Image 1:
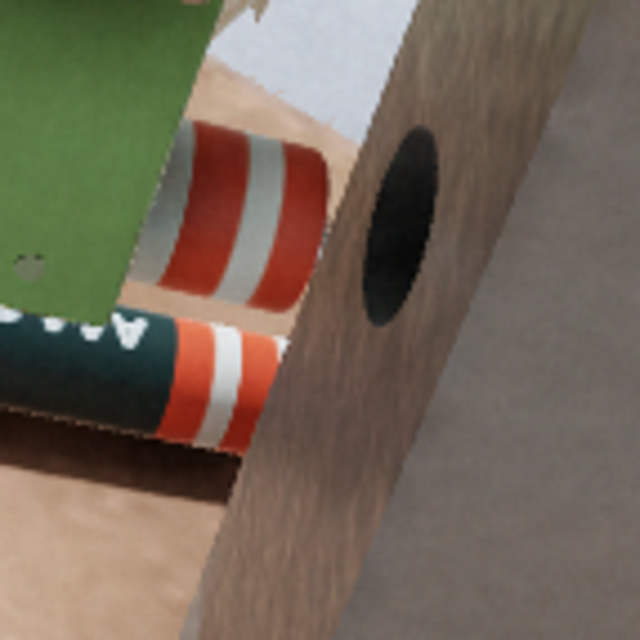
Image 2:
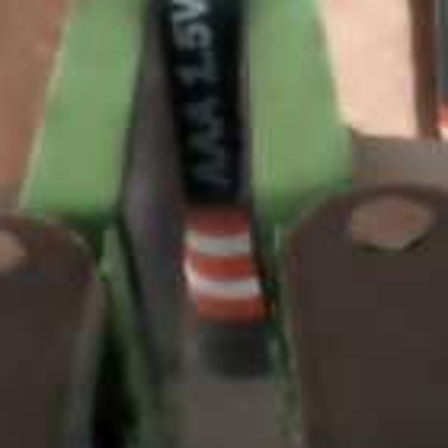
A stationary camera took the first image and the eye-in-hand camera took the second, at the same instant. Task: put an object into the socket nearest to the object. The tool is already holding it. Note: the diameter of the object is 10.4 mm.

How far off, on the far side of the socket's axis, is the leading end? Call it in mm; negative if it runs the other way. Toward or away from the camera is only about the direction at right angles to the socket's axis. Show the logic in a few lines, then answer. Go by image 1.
Image 1: leading end at [320, 236], socket at [399, 225]
Image 2: leading end at [241, 296], socket at [248, 338]
Let g be the gap along the axis, d the offset away from image 1's camera, and s the offset downward in image 1
s ≈ 1.7 mm
In image 1 it looks 4.5 mm out along the axis: 0.96 g + 0.29 d = 4.5
In image 2 it looks -0.1 mm across the axis (right is positive): 0.85 d - 0.52 s = -0.1
Solving: g = 4.4 mm, d = 0.9 mm
Answer: 0.9

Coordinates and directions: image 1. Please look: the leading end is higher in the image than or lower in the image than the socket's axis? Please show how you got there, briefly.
Leading end at [320, 236], socket at [399, 225]
Gap along the axis ≈ 4.4 mm
Pushed straight in, it lands at [388, 252]
Its miss has a component of 27.8 px down in the image
Scale that way ≈ 16.22 px/mm
Offset = 27.8 / 16.22 = 1.7 mm
Answer: lower

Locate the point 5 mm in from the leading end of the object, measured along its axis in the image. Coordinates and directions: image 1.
[243, 218]

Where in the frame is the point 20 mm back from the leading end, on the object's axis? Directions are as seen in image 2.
[219, 138]

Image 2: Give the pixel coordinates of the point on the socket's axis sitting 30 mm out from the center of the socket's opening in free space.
[215, 99]

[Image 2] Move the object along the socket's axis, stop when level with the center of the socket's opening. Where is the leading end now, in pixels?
[246, 327]
